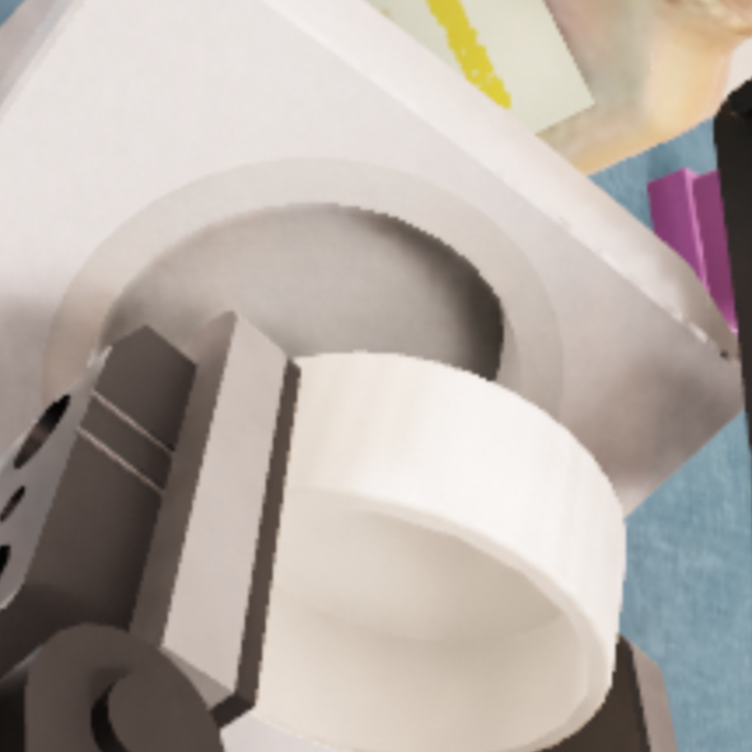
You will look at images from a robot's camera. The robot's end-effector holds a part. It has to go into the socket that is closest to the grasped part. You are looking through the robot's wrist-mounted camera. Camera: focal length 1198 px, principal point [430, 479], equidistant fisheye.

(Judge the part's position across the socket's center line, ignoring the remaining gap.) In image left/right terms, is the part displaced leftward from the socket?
No
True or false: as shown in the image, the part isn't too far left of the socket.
True
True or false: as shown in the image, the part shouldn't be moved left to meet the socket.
False
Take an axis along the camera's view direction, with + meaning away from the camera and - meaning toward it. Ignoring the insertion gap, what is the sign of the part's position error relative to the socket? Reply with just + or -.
+
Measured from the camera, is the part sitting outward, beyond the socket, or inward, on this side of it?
Outward
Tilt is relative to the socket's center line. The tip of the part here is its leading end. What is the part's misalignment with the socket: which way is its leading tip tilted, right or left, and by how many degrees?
Right, 20 degrees
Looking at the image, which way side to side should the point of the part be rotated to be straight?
Left
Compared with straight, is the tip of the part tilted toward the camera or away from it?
The tip is tilted 9° toward the camera.
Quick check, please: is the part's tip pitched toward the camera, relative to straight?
Yes
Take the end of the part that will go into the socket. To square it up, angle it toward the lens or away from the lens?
Away from the lens
